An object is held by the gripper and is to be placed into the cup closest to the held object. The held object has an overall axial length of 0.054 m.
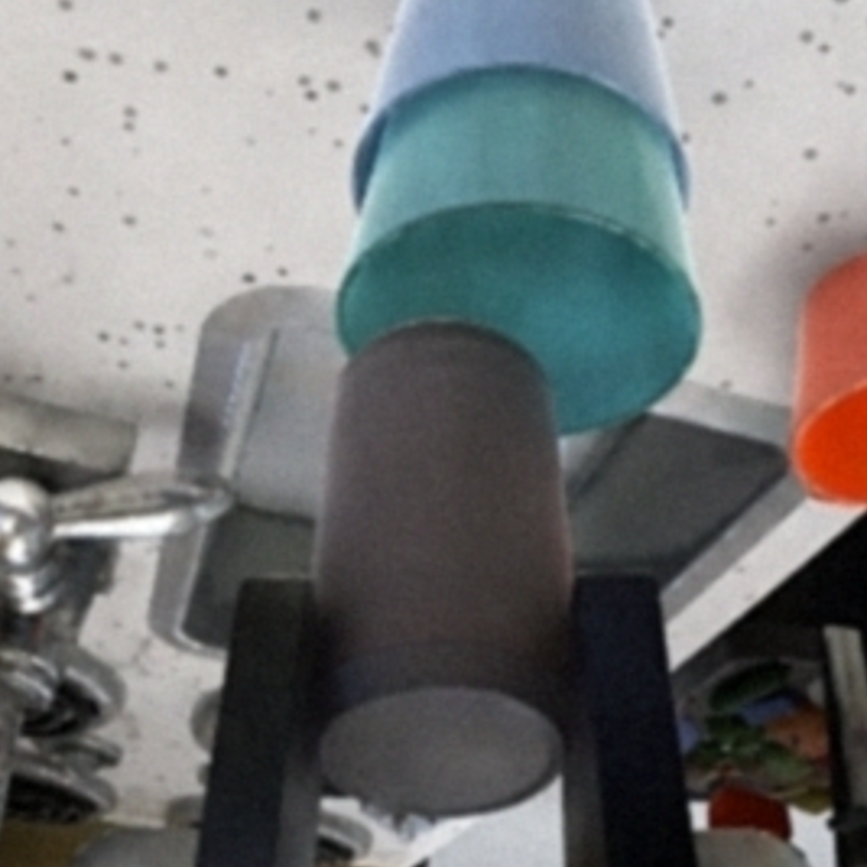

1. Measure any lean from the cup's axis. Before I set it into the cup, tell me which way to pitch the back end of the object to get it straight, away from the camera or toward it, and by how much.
Away from the camera by 14.3°

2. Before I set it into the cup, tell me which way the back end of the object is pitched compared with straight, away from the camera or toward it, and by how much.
Toward the camera by 14.3°

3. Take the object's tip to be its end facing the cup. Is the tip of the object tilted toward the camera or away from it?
away

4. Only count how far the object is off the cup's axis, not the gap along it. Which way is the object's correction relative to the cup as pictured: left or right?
Right

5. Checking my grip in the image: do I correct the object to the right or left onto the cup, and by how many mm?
Right, 9.1 mm

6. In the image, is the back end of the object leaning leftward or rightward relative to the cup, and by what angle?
Rightward, 3.8°

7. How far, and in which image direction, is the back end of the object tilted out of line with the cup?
3.8° to the right

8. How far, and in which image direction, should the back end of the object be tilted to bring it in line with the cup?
3.8° to the left
